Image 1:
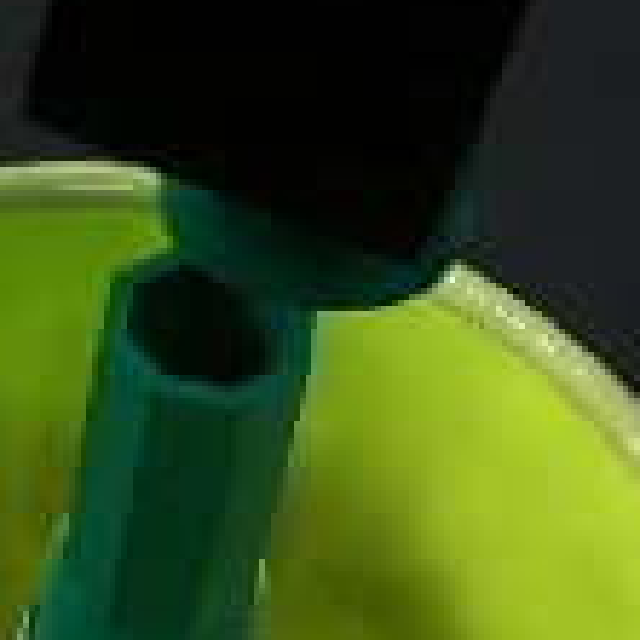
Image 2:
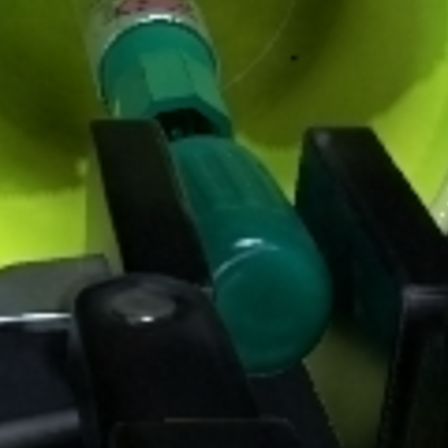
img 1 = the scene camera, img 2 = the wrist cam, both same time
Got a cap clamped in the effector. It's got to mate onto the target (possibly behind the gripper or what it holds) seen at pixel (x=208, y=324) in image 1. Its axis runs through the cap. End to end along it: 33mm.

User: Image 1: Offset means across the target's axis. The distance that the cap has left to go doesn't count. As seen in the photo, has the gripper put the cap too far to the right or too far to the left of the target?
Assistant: It has put it too far to the right.

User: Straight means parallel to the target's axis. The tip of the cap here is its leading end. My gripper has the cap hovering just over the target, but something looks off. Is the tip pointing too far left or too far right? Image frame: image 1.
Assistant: Too far right.

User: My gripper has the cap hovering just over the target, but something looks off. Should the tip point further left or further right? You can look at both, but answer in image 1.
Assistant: Further left.

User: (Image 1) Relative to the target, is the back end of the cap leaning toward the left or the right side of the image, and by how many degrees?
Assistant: Toward the left side, 4 degrees

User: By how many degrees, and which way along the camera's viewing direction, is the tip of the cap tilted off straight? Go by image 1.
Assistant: 3° toward the camera

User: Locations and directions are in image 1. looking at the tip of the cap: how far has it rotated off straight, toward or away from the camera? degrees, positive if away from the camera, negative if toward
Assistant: -3°

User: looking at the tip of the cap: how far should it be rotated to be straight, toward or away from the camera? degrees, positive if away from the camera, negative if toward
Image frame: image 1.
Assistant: +3°
